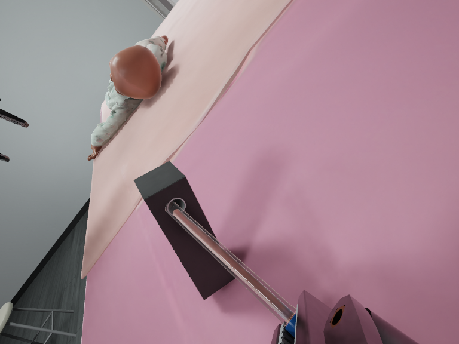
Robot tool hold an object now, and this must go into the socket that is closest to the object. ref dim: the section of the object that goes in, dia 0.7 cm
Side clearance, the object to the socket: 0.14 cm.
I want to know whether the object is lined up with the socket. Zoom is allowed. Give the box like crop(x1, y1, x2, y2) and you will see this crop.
crop(120, 170, 220, 270)
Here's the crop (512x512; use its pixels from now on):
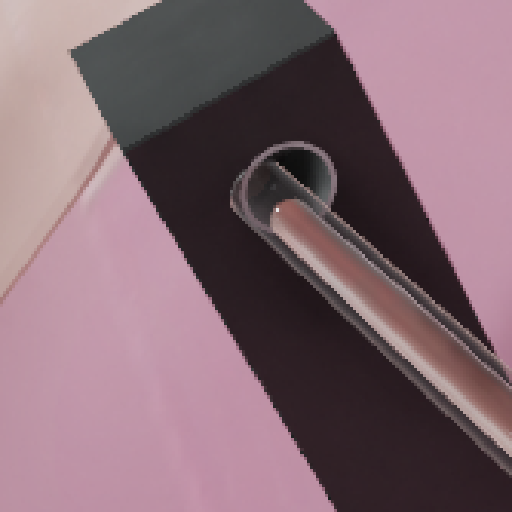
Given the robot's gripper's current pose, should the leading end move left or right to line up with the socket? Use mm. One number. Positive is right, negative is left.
+6
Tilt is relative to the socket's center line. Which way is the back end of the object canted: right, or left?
It's canted right.
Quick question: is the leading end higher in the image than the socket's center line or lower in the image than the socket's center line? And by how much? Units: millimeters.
Higher, 4 mm
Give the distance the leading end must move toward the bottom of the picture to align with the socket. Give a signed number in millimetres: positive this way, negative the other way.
+4
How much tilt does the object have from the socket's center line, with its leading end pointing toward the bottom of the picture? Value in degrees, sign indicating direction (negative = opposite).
-22
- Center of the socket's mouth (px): [289, 188]
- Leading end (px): [251, 182]
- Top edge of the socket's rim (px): [287, 148]
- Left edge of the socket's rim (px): [246, 196]
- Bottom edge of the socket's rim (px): [291, 228]
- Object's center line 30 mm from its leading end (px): [441, 357]
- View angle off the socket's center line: 28 degrees
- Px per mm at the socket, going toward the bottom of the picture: 8.1
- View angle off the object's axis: 58 degrees
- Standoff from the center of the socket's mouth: 5 mm
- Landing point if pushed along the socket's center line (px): [238, 164]
